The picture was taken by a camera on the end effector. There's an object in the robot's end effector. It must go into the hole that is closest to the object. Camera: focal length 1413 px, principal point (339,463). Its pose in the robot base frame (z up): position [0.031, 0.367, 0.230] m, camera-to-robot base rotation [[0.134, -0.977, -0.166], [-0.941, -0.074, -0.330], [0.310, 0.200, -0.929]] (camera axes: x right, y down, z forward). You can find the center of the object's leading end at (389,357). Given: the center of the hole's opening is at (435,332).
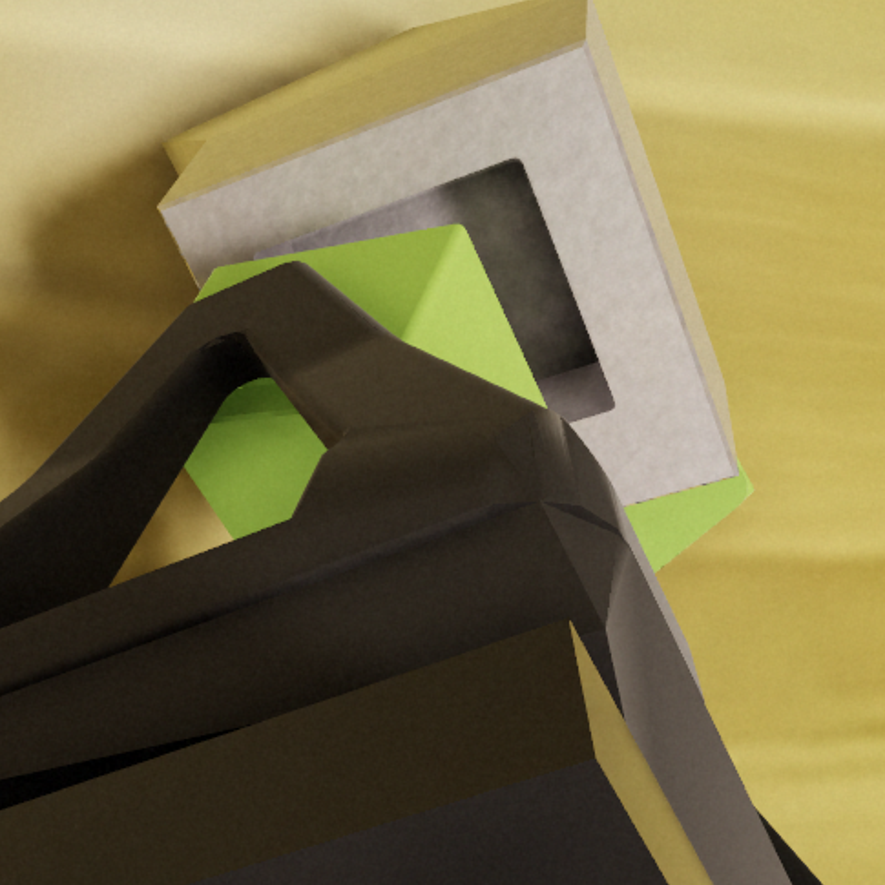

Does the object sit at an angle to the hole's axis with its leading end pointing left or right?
Right
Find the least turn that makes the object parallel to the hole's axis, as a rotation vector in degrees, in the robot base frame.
[9, 17, -4]
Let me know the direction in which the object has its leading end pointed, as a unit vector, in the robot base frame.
[0.63, -0.47, -0.62]
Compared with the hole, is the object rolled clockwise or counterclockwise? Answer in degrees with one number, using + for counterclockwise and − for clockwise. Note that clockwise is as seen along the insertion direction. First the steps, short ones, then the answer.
Across its leading end, its midline runs from (274,372) to (518,340)
Matched to the hole, that would run from (276,375) to (516,336)
So it's rolled about 2° clockwise
Answer: -2
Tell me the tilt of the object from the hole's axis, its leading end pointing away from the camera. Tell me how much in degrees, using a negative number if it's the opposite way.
-18
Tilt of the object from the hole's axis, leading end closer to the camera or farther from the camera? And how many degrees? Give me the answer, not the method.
Closer, 18°
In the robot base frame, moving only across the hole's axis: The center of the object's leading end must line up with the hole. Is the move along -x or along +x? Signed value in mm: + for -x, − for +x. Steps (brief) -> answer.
Move right ≈ 4.5 mm, along [-0.11, -0.92, 0.38]
Move farther from the camera ≈ 0.8 mm, along [-0.92, -0.05, -0.39]
x: 4.5 × -0.11 + 0.8 × -0.92 = -1.2 mm
Answer: 1.2
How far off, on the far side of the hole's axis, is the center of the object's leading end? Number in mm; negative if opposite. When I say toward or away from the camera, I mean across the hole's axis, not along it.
-0.8
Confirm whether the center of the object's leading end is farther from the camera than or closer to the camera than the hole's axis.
Closer
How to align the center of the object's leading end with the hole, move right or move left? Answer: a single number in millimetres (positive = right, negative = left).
4.5
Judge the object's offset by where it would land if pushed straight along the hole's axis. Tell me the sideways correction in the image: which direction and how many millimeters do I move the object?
Right, 4.5 mm
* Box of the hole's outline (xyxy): [251, 155, 617, 484]
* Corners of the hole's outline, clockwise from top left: (251,254), (519,155), (617,408), (363,484)
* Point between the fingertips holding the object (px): (332,400)
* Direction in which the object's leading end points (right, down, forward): [0.34, -0.70, 0.63]
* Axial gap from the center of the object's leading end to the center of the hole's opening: 10.7 mm
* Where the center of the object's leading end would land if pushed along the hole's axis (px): (401,317)
